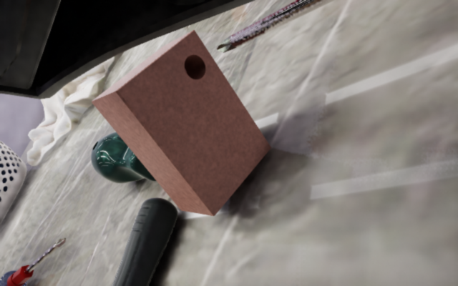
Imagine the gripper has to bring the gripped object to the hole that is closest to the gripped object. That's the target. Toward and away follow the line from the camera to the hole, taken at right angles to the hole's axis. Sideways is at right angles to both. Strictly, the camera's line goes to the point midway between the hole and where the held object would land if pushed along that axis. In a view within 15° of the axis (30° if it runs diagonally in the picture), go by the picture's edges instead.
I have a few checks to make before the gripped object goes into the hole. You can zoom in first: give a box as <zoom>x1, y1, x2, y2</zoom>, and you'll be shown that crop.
<zoom>150, 10, 280, 140</zoom>
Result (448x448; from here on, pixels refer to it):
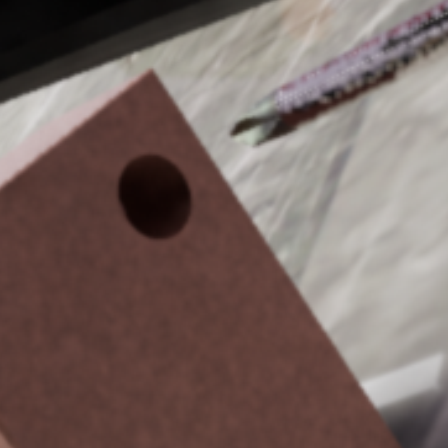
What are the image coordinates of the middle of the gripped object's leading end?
(234, 135)
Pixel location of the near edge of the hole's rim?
(122, 210)
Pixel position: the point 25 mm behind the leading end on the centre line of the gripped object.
(401, 51)
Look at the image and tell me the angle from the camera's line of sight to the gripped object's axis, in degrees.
40°
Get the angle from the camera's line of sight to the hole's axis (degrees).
35°
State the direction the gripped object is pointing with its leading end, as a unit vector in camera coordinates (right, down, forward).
[-0.60, 0.10, 0.79]
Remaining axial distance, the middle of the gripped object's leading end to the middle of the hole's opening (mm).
19.0 mm
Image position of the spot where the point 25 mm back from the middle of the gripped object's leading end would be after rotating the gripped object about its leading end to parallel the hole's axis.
(401, 65)
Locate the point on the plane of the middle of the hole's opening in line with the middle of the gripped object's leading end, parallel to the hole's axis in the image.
(137, 176)
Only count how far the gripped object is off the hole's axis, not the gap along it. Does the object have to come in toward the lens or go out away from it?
out
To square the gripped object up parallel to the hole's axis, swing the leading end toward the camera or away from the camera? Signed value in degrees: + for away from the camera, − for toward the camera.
1
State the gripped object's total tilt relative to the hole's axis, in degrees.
3°
